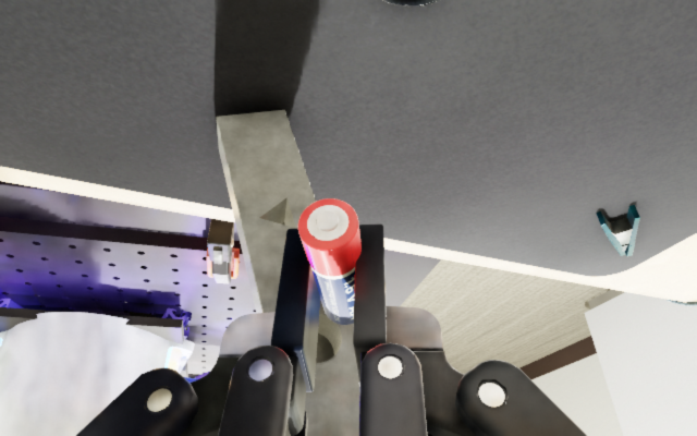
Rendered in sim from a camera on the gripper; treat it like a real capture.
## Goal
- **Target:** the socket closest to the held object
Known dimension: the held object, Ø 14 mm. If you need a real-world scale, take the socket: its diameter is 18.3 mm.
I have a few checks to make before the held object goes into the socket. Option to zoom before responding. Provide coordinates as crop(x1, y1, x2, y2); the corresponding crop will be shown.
crop(220, 200, 430, 410)
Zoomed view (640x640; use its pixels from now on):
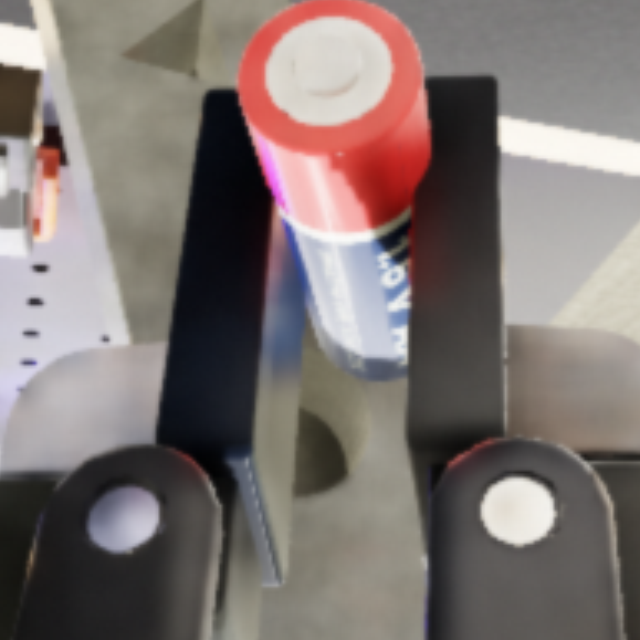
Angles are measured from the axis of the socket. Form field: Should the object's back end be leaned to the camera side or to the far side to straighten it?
The back end should be leaned 6.1° to the far side.
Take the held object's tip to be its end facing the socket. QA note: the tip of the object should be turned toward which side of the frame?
Left
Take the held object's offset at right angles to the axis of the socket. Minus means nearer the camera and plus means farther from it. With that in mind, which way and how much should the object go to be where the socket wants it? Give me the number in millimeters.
-3.5 mm
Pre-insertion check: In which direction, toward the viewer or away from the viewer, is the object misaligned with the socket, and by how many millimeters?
Away from the viewer, 3.5 mm
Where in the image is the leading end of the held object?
(382, 319)
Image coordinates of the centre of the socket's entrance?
(294, 419)
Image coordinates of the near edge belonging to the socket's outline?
(267, 492)
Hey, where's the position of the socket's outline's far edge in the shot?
(320, 351)
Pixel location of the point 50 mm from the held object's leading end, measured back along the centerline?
(328, 66)
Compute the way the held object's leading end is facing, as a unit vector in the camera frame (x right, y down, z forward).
[0.08, 0.53, 0.84]
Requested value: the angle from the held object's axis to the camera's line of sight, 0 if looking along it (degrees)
22.5°
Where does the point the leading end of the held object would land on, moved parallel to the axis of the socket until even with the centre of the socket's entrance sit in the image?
(346, 409)
